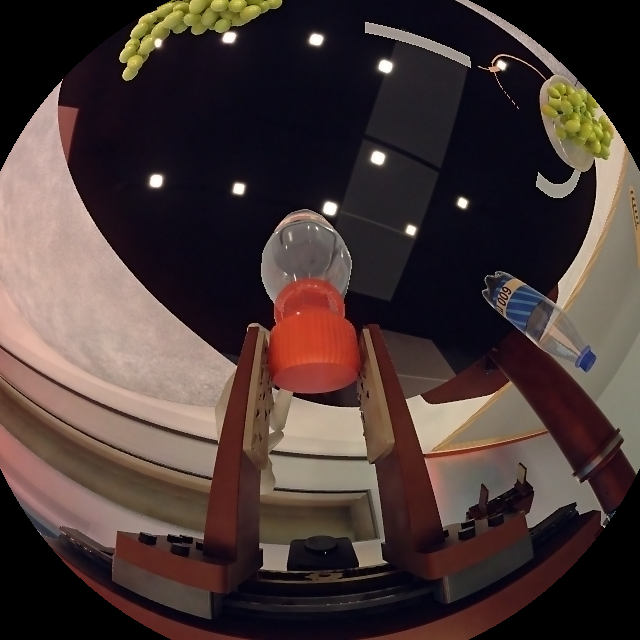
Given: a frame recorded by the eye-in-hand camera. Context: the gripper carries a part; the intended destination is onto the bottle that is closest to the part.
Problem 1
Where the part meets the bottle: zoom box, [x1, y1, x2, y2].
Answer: [230, 270, 360, 400]
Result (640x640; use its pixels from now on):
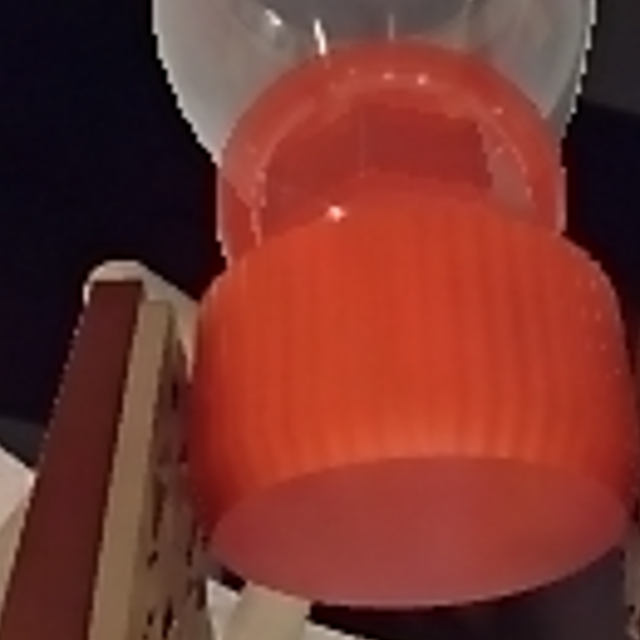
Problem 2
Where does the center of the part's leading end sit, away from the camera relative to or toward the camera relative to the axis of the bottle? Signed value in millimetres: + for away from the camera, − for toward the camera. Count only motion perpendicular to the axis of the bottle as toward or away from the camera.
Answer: -3
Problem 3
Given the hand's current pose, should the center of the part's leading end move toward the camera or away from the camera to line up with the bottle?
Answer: Away
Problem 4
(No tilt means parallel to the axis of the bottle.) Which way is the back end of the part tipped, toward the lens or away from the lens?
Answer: Away from the lens
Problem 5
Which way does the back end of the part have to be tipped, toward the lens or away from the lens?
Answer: Toward the lens
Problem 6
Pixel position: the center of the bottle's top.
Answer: (399, 308)
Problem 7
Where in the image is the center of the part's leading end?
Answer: (407, 334)
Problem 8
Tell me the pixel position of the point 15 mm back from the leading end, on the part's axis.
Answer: (419, 529)
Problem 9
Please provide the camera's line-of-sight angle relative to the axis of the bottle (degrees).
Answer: 33 degrees
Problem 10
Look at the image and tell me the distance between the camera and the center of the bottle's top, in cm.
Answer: 9.4 cm
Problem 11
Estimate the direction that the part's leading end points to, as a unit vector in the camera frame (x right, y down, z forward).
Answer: [-0.07, -0.81, 0.58]
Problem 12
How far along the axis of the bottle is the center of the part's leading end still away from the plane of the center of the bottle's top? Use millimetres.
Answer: 8 mm
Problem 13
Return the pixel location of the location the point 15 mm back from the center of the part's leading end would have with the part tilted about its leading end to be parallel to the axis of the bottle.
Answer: (419, 471)
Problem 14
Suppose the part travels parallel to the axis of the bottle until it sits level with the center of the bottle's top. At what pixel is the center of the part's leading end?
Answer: (402, 278)
